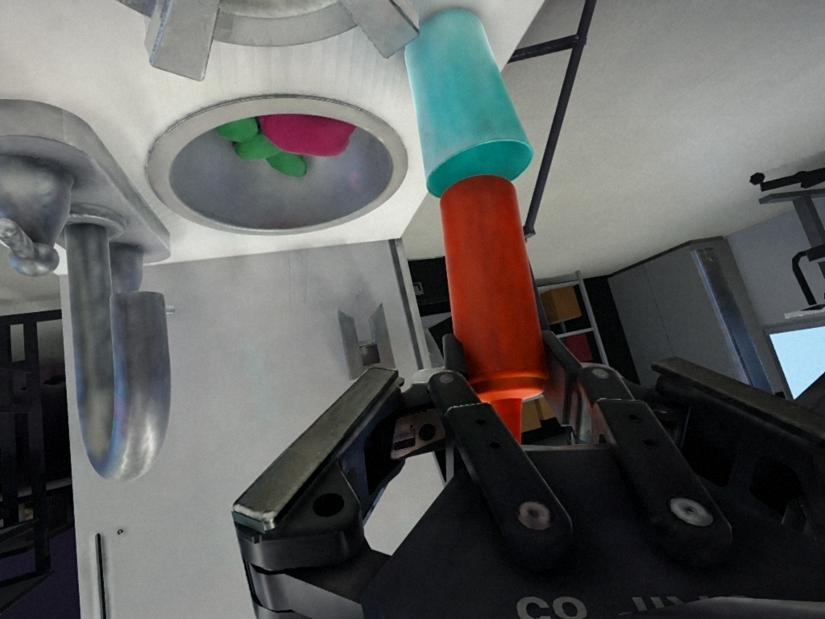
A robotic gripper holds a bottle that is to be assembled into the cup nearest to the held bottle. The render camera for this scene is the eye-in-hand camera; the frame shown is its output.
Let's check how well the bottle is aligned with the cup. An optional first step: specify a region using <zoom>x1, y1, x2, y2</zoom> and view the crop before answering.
<zoom>380, 120, 780, 520</zoom>
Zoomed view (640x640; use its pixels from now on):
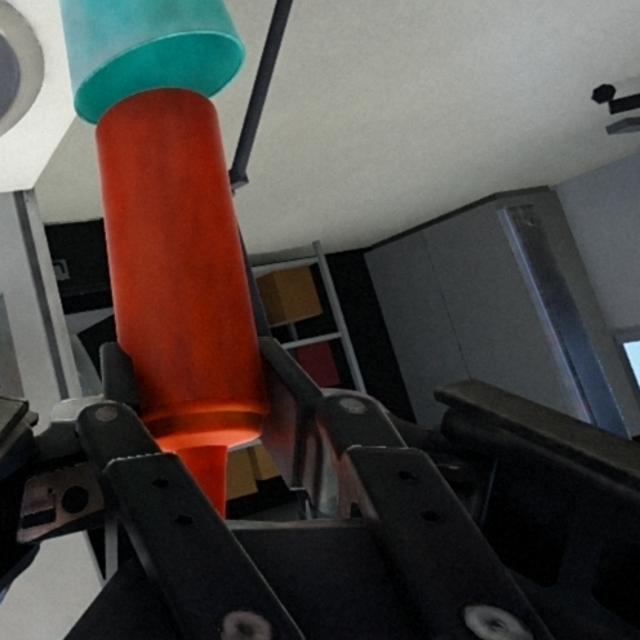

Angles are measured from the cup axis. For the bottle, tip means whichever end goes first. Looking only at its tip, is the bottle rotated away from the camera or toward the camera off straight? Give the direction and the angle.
Away from the camera, 12.8°

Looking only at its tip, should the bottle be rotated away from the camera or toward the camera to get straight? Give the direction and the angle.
Toward the camera, 12.8°

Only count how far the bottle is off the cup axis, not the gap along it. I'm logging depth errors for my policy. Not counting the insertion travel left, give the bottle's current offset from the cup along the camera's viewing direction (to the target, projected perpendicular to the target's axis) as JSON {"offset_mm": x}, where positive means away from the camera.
{"offset_mm": 9.9}

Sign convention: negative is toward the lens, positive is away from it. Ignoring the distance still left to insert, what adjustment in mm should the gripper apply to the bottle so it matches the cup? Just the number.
-9.9

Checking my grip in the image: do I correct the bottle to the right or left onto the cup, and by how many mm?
Right, 3.8 mm

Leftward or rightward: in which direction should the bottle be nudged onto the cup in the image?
Rightward

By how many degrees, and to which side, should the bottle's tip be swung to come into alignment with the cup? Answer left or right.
5.9 degrees, left

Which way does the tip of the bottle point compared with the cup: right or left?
Right

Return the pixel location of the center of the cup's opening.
(158, 85)

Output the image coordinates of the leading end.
(155, 125)

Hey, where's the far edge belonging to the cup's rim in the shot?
(166, 118)

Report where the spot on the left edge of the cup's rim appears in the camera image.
(79, 112)

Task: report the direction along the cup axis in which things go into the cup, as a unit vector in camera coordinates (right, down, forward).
[-0.22, -0.96, 0.17]

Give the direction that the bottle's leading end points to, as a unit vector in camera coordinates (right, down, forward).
[-0.06, -0.93, 0.35]

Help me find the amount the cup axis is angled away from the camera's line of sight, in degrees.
64.1

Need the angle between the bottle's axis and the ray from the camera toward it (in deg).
54.7

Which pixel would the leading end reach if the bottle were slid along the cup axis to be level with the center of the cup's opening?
(149, 104)
